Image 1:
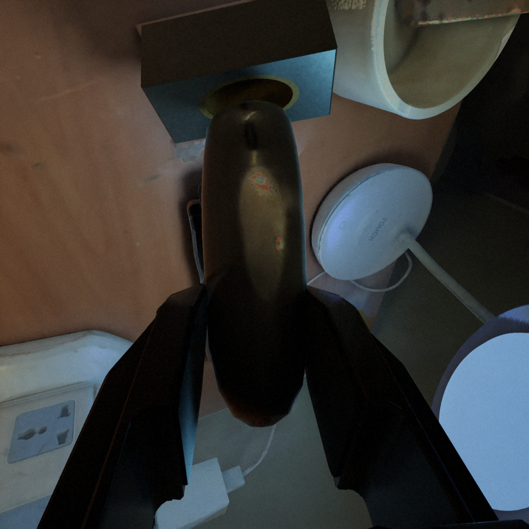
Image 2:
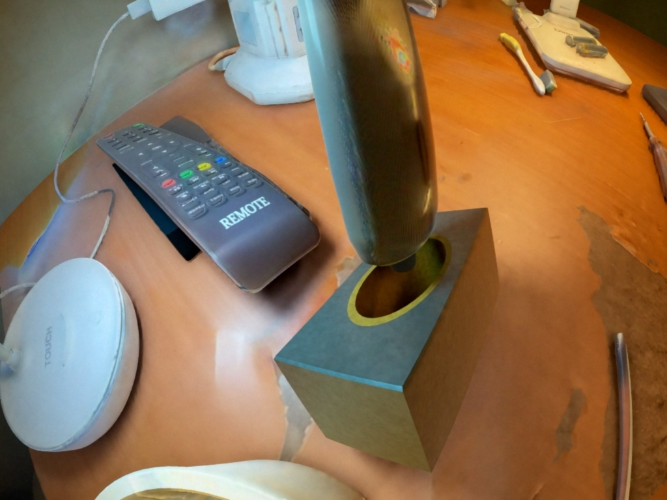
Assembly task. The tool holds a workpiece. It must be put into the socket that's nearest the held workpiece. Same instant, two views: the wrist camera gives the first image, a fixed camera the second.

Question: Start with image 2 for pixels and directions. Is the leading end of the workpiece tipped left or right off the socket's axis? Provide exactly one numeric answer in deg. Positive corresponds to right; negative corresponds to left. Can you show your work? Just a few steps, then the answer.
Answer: Leading end at (403, 266)
50 mm back along its center line: (372, 72)
If it were straight, that would be at (340, 81)
The difference has a component of 33.1 px right
At about 4.35 px/mm, that's 33.1 / 4.35 = 7.6 mm
Its back end leans asin(7.6 / 50) = 9° that way, so its leading end points left
Answer: -9
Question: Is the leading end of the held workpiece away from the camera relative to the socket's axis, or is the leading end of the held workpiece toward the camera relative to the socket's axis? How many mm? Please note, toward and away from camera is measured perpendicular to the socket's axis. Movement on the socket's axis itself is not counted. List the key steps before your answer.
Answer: Image 2: leading end at (403, 266), socket at (403, 272)
Image 1: leading end at (247, 103), socket at (249, 101)
Let g be the gap along the axis, d the offset away from image 2's camera, and s the offset to the right in image 2
s ≈ 0.5 mm
In image 2 it looks 1.6 mm out along the axis: 0.87 g + 0.49 d = 1.6
In image 1 it looks -0.7 mm across the axis (right is positive): -0.81 d - 0.58 s = -0.7
Solving: g = 1.6 mm, d = 0.5 mm
Answer: 0.5 mm away
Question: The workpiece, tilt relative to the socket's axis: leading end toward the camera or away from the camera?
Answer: Away
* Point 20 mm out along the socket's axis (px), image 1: (253, 138)
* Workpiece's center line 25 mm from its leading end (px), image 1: (249, 145)
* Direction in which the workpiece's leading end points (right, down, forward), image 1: [-0.05, -0.90, 0.44]
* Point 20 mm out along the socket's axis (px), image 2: (382, 204)
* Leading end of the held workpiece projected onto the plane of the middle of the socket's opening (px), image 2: (404, 270)
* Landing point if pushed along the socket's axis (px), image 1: (247, 101)
